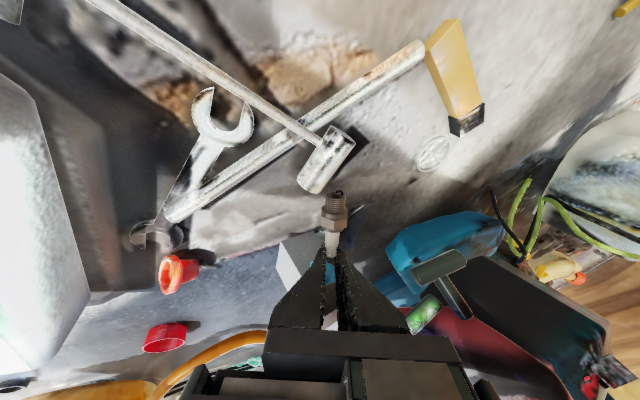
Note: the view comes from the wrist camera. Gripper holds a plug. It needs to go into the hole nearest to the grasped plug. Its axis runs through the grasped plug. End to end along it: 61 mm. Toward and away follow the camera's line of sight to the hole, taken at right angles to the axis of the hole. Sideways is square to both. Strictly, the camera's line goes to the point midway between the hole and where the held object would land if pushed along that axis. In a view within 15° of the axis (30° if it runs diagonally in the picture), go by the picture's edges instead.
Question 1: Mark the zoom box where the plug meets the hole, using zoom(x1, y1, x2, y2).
zoom(290, 140, 450, 300)
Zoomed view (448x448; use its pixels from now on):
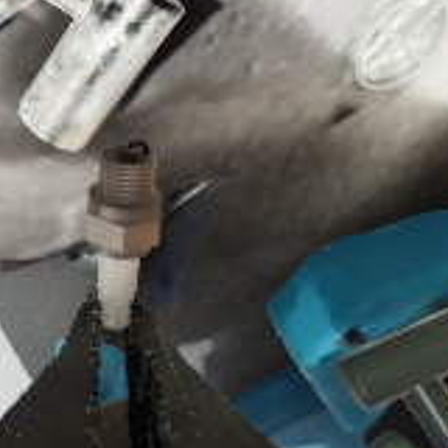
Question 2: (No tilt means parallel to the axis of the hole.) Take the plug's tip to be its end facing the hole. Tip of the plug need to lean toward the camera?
No
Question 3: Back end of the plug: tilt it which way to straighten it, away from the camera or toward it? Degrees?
Toward the camera, 9°
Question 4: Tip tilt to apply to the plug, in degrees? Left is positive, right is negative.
+15°
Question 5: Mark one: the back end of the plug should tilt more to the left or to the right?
right
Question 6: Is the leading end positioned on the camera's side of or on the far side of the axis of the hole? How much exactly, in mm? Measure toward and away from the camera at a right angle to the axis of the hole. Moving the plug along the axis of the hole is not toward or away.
camera's side, 4.3 mm
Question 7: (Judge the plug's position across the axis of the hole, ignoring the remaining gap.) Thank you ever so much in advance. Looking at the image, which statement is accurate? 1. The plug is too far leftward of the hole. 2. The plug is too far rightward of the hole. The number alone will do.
2
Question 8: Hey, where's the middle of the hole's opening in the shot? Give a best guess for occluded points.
(91, 368)
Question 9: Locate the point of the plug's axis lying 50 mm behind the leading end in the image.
(126, 181)
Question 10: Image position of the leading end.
(112, 339)
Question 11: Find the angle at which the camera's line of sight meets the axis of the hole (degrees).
35 degrees
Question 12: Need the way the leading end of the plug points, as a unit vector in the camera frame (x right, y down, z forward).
[-0.05, 0.92, 0.39]
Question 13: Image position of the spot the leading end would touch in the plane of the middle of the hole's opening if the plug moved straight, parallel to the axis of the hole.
(93, 382)
